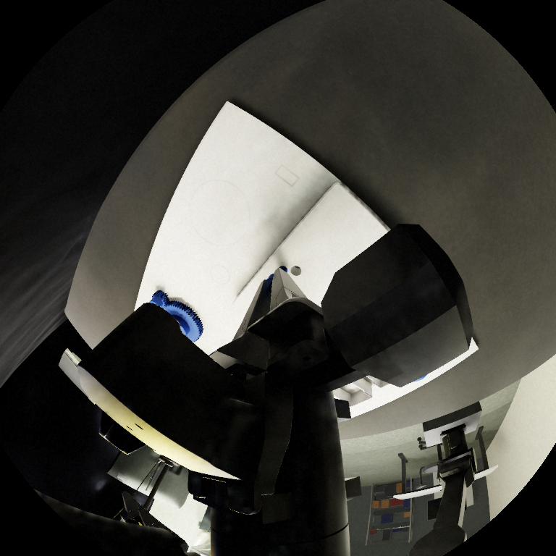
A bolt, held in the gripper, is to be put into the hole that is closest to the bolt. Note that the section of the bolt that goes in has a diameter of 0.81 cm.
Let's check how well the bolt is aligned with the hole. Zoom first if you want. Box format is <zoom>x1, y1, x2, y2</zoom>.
<zoom>230, 230, 330, 330</zoom>
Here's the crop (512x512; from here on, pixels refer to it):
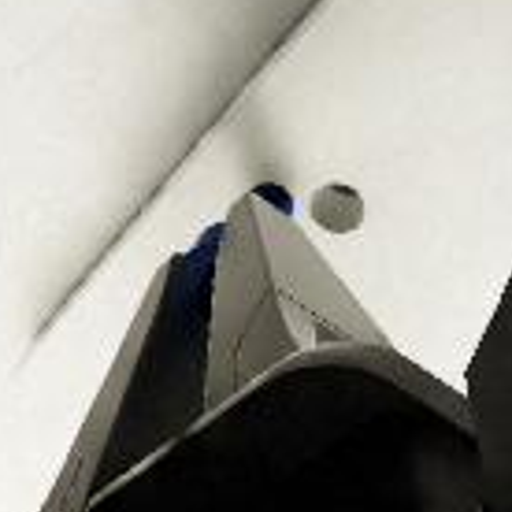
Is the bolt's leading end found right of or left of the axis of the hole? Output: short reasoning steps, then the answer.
Leading end at (270, 204), hole at (337, 208)
Gap along the axis ≈ 2.0 mm
Pushed straight in, it lands at (272, 199)
Its miss has a component of 63.4 px left
Scale that way ≈ 6.17 px/mm
Offset = 63.4 / 6.17 = 10.3 mm
=> Left
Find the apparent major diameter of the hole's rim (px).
56 px
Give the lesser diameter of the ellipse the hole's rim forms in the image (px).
49 px
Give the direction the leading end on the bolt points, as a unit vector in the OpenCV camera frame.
[0.27, -0.42, 0.87]
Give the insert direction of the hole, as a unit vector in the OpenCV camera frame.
[0.22, -0.48, 0.85]
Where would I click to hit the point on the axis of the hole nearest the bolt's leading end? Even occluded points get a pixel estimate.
(335, 214)
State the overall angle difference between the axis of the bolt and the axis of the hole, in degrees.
5°
